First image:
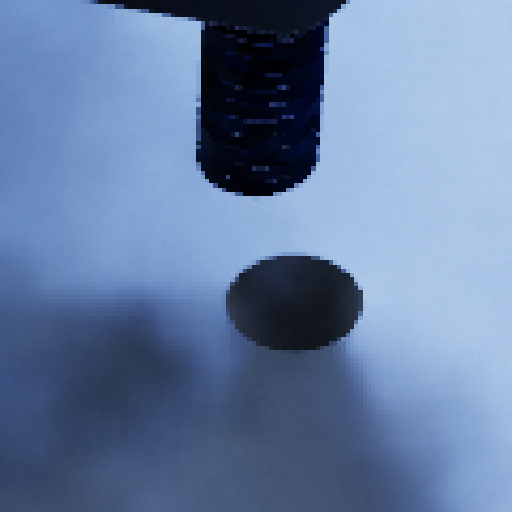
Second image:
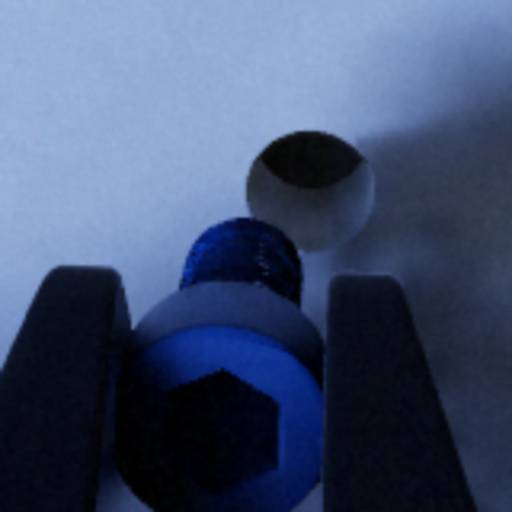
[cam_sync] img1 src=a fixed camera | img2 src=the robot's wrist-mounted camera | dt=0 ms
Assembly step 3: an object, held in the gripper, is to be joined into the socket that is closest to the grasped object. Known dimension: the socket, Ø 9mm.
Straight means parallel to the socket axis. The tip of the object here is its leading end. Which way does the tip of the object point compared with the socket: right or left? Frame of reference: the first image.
Left

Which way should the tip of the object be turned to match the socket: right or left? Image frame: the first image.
Right

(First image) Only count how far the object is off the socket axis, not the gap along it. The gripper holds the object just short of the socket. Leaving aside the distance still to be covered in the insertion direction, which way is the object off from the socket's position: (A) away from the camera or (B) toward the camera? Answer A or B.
A

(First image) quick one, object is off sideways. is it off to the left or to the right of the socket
to the left
